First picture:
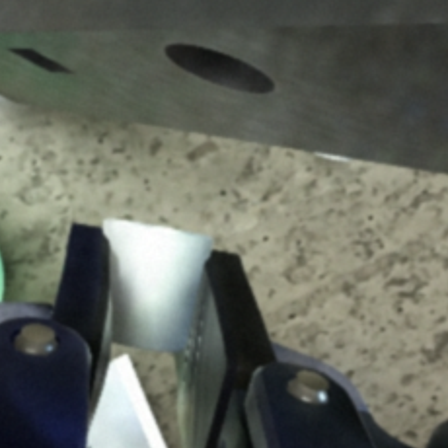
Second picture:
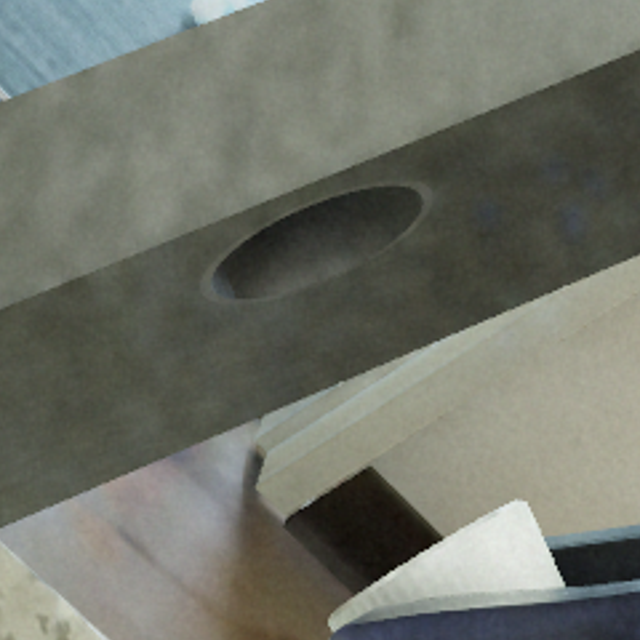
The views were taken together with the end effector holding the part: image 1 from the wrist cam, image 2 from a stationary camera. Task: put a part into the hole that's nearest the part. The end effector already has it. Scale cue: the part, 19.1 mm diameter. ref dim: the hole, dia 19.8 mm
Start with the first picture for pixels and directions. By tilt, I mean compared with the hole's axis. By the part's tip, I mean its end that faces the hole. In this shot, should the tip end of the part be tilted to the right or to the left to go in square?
It should be tilted to the right.

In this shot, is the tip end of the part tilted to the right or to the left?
It's tilted to the left.

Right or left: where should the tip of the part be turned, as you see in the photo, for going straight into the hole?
right

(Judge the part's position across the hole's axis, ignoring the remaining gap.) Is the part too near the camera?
No

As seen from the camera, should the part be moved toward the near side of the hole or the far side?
near
